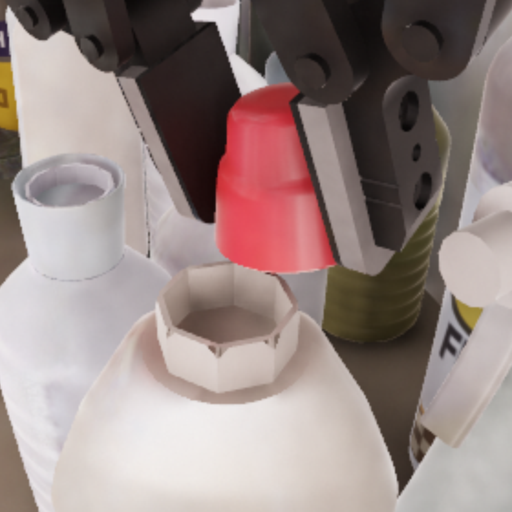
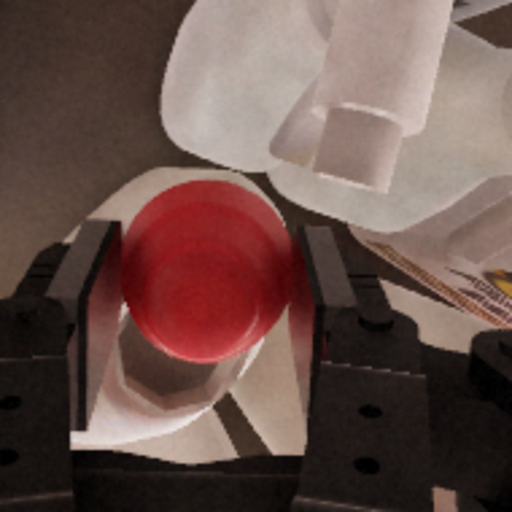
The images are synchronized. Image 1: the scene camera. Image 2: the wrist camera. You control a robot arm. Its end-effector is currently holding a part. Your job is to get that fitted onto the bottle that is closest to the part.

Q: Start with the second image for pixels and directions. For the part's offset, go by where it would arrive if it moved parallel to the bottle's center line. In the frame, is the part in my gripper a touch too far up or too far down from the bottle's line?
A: up
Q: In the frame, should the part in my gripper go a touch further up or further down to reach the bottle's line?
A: down
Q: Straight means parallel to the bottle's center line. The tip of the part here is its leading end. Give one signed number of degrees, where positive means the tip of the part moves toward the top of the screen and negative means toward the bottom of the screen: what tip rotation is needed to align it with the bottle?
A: -3
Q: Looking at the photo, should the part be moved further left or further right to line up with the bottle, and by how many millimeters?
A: Further left, 4 mm
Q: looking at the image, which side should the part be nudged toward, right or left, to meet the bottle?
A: left
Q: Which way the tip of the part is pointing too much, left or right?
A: It points too much to the right.
